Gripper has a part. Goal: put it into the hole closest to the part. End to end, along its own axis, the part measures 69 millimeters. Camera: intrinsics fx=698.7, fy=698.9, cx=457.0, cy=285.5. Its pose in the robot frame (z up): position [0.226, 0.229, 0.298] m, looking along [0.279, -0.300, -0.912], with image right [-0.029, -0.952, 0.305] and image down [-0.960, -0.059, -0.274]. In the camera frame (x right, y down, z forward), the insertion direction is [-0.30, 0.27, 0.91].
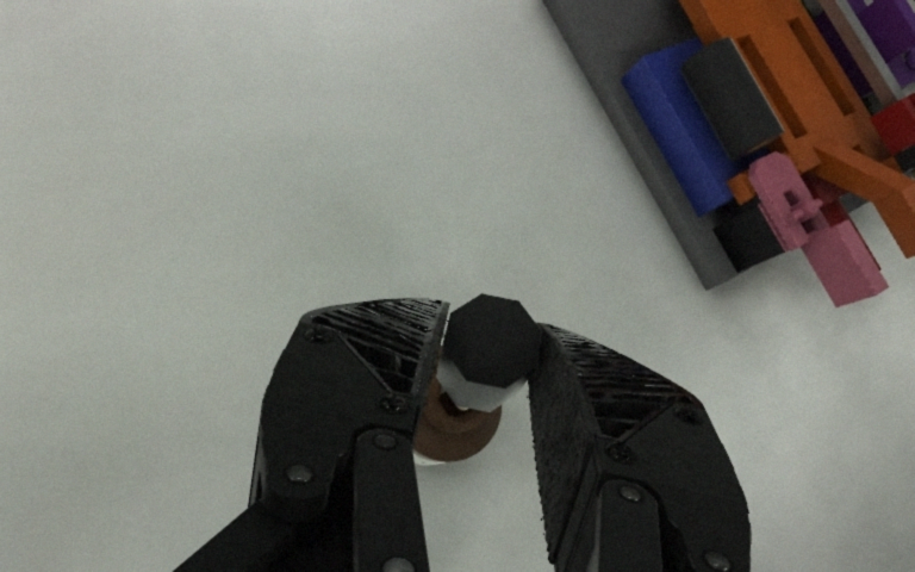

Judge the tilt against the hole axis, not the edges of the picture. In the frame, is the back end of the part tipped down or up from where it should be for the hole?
up
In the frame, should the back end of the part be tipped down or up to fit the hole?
down
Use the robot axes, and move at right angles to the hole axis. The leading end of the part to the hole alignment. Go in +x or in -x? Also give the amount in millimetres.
+x, 2.6 mm
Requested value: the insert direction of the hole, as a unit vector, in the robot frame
[0.00, 0.00, -1.00]
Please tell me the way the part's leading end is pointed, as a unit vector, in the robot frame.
[-0.10, -0.21, -0.97]
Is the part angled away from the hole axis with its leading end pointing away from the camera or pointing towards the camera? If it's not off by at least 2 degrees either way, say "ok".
Away
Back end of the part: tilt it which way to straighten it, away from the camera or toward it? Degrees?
Away from the camera, 9°
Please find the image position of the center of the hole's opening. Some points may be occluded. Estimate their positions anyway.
[460, 396]
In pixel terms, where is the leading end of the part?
[462, 404]
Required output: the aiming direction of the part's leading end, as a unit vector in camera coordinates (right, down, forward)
[-0.10, 0.37, 0.92]
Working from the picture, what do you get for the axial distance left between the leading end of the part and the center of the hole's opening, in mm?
0.8 mm
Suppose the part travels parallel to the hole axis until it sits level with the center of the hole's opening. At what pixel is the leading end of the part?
[461, 404]
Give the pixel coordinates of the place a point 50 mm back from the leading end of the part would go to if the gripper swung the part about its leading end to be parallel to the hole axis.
[522, 381]
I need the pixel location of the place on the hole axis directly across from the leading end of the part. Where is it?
[461, 396]
